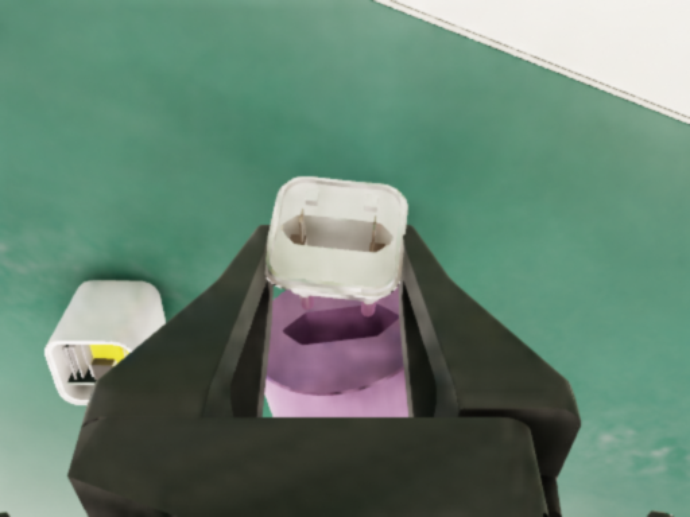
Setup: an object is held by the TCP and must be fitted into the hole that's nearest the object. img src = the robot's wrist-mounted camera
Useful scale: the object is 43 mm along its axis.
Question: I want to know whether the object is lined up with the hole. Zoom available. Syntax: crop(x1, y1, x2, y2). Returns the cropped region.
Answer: crop(190, 140, 470, 420)
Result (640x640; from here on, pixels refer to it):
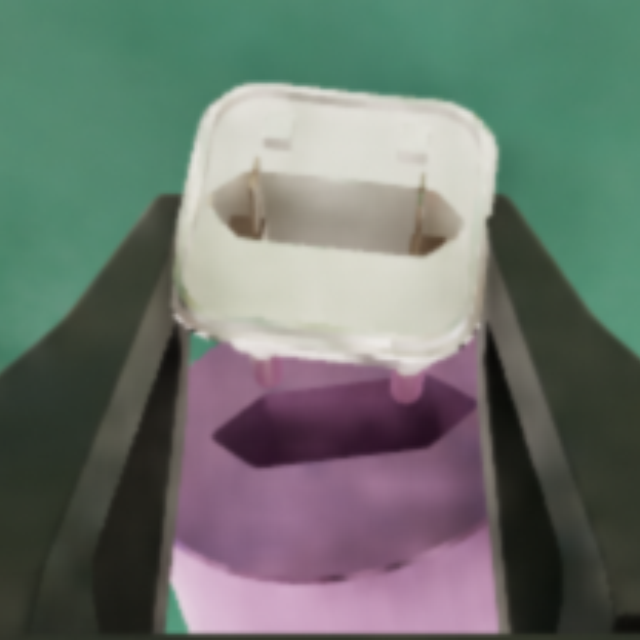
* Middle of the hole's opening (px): (343, 420)
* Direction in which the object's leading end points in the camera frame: [0.00, 0.53, 0.85]
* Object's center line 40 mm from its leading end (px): (335, 213)
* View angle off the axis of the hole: 50°
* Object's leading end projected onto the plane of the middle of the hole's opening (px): (344, 416)
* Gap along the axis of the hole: 4.8 mm
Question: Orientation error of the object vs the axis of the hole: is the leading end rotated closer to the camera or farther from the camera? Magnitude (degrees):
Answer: Farther, 24°
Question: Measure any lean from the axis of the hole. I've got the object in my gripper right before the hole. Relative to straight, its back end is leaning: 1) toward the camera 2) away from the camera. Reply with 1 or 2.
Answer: 1
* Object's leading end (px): (337, 388)
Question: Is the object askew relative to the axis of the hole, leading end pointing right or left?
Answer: Left
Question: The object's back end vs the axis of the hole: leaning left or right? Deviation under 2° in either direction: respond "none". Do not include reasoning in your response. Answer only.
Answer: Right
